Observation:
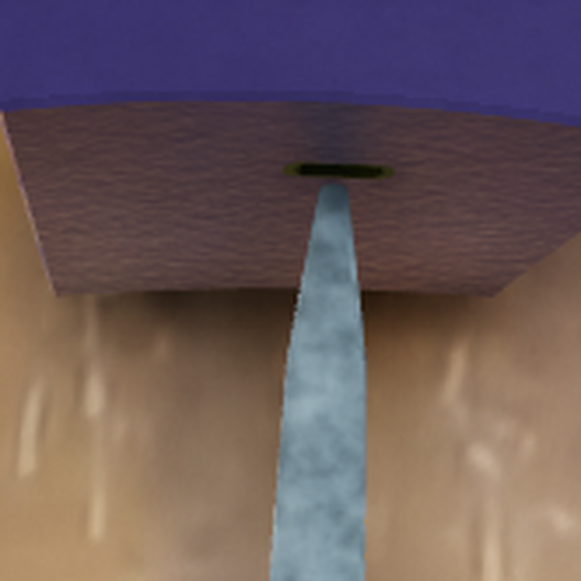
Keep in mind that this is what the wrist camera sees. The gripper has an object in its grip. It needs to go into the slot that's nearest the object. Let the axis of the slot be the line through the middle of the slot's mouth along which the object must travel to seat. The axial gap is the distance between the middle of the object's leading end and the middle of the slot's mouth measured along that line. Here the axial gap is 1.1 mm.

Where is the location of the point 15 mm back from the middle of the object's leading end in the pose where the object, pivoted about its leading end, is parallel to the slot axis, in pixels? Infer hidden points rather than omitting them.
[339, 405]
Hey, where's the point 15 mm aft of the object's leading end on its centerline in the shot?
[324, 405]
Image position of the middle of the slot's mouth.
[338, 170]
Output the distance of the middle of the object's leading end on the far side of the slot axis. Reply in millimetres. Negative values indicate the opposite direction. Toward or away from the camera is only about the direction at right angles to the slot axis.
0.4
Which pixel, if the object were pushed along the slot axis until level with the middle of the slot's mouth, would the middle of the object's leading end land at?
[333, 173]
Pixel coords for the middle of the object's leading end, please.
[333, 187]
